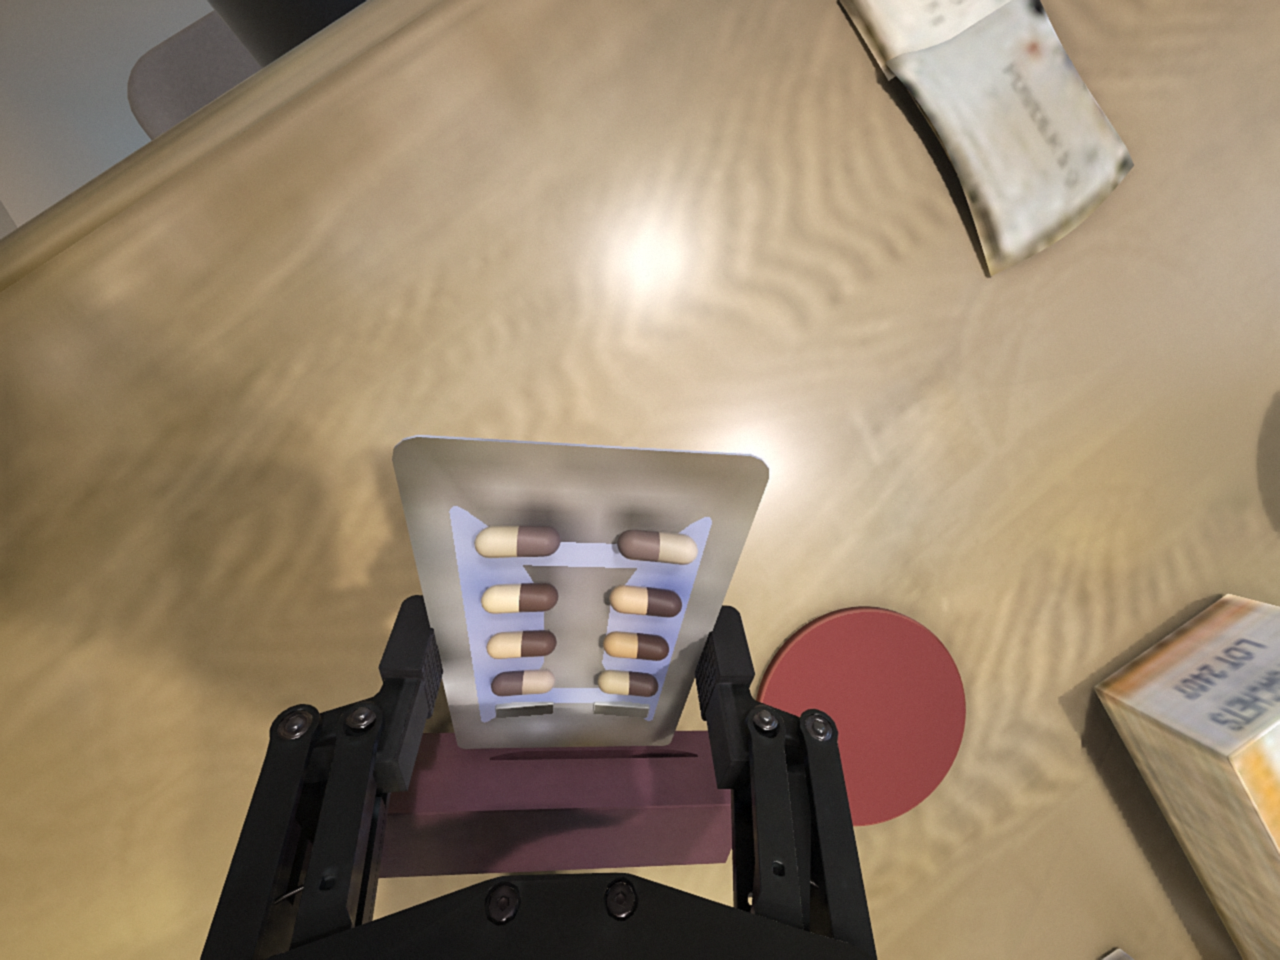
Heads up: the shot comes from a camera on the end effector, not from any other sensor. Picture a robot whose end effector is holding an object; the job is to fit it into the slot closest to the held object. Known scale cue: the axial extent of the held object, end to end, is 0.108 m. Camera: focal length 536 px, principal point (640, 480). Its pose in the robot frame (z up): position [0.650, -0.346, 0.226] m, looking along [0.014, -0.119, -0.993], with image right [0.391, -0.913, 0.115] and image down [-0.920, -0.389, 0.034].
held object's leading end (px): (566, 747)
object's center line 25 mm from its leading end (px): (570, 705)
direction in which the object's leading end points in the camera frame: [-0.12, 0.75, 0.65]
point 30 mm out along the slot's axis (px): (604, 686)
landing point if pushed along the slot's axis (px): (566, 753)

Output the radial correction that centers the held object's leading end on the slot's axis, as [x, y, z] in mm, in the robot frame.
[2.7, -8.2, 0.2]

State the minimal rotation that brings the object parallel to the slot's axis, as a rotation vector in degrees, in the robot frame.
[-3, 9, 0]

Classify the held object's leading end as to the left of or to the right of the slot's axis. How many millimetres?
8.6 mm left

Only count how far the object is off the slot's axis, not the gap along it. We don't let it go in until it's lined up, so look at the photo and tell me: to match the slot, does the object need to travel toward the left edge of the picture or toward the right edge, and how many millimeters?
Toward the right edge, 8.6 mm

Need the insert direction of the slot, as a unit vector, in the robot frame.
[-0.82, -0.29, -0.50]

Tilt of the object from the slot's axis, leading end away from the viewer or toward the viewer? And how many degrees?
10° away
